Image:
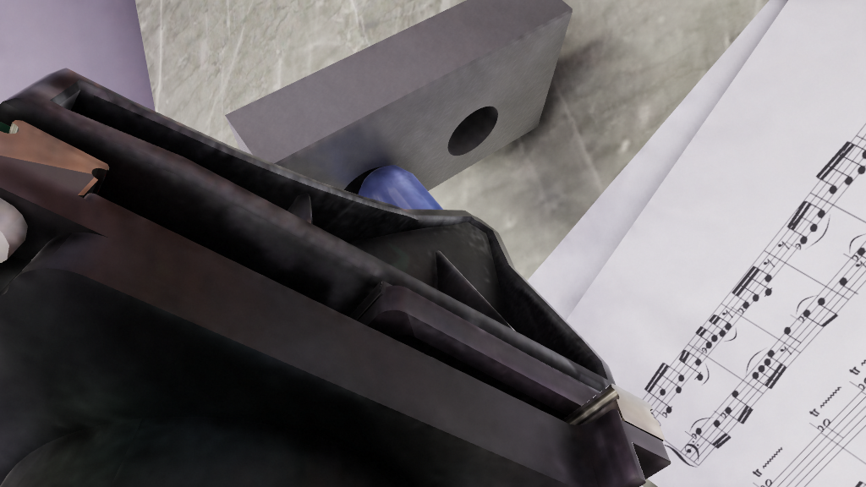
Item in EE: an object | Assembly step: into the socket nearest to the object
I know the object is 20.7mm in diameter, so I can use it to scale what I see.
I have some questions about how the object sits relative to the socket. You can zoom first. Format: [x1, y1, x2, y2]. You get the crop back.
[300, 110, 460, 270]
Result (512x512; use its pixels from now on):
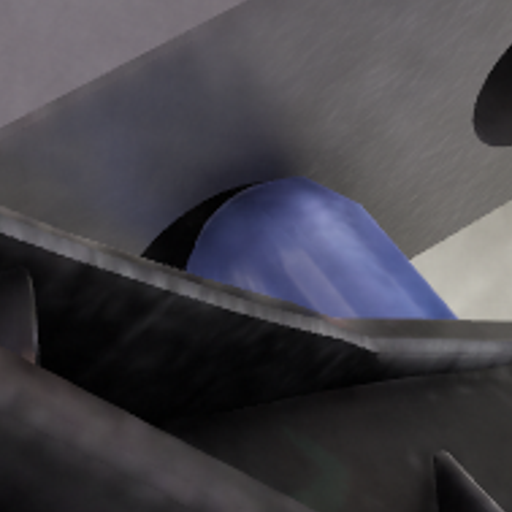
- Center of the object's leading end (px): (239, 220)
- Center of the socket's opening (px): (213, 263)
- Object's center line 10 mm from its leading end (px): (297, 290)
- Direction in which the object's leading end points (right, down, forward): [-0.62, -0.74, 0.28]
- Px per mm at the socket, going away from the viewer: 4.8
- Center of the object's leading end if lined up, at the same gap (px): (216, 267)
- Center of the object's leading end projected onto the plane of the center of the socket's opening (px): (236, 216)
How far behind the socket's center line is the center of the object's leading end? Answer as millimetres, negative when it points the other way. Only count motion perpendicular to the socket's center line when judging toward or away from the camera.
-4.7
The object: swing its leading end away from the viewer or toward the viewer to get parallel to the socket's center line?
Away
